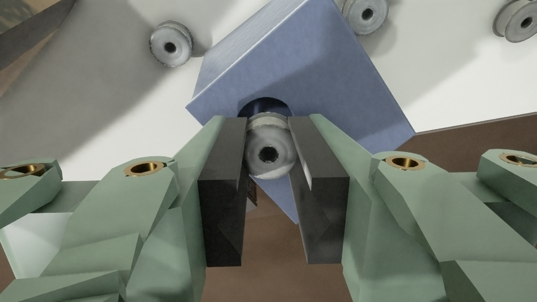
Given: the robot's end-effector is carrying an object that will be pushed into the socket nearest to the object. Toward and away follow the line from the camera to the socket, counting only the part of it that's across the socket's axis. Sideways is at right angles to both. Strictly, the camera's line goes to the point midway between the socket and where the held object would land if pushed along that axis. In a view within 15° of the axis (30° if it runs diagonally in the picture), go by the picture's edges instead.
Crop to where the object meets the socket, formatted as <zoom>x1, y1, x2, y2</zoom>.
<zoom>200, 50, 340, 190</zoom>
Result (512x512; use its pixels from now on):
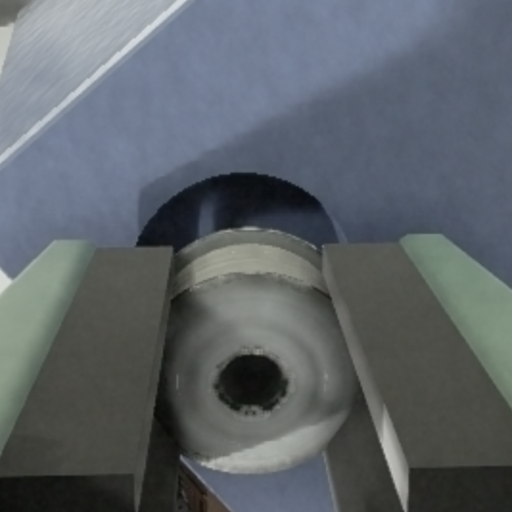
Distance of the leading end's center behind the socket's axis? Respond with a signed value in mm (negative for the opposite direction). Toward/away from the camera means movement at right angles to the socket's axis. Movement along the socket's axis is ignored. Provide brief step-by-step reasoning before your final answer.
Leading end at (249, 323), socket at (242, 288)
Gap along the axis ≈ 7.1 mm
Pushed straight in, it lands at (241, 305)
Its miss has a component of 15.2 px away from the viewer
Scale that way ≈ 8.76 px/mm
Offset = 15.2 / 8.76 = 1.7 mm
=> +1.7
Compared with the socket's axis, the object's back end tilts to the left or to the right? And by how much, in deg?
left, 9°
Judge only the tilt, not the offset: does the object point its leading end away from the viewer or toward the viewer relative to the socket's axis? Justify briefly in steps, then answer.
Leading end at (249, 323)
10 mm back along its center line: (251, 373)
If it were straight, that would be at (261, 354)
The difference has a component of 14.0 px away from the viewer
At about 9.89 px/mm, that's 14.0 / 9.89 = 1.4 mm
Its back end leans asin(1.4 / 10) = 8° that way, so its leading end points toward the viewer
=> toward
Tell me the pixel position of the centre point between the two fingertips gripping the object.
(250, 354)
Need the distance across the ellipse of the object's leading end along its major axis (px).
212 px
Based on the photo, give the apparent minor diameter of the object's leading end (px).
187 px
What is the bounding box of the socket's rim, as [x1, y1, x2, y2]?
[126, 172, 354, 395]
